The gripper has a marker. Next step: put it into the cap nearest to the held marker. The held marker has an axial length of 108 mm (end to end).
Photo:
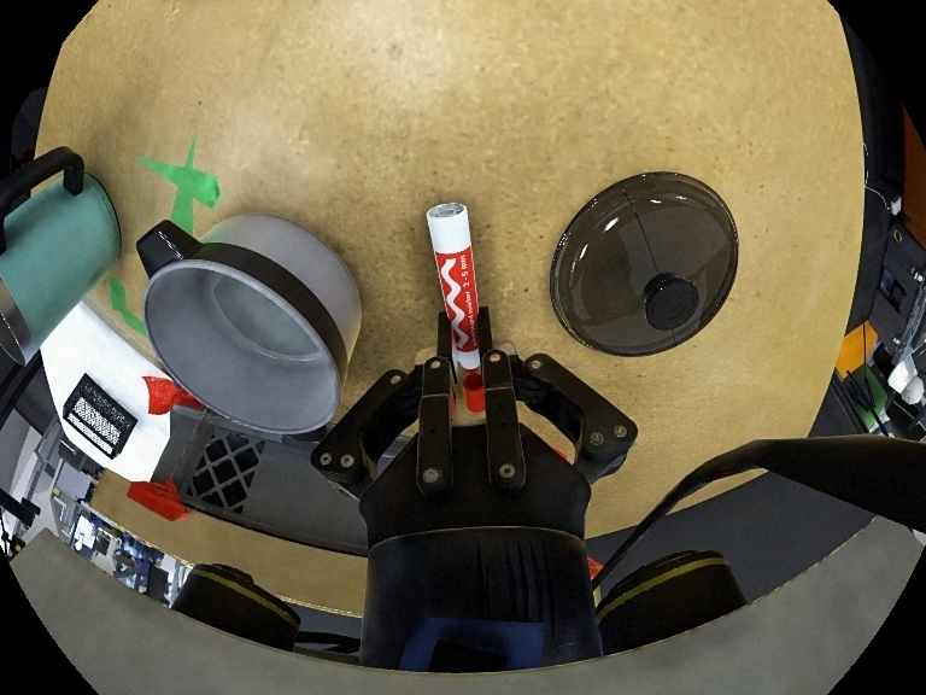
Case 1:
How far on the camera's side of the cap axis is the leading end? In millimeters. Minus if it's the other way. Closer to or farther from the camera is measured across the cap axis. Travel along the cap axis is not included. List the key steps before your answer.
Leading end at (472, 372), cap at (474, 382)
Gap along the axis ≈ 12.5 mm
Pushed straight in, it lands at (474, 385)
Its miss has a component of 3.0 px nearer to the camera
Scale that way ≈ 1.14 px/mm
Offset = 3.0 / 1.14 = 2.6 mm
So: 2.6
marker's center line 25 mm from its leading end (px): (468, 344)
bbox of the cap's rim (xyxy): [464, 374, 484, 389]
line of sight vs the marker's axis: 42 degrees
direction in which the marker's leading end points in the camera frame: [0.13, 0.71, 0.70]
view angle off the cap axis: 41 degrees
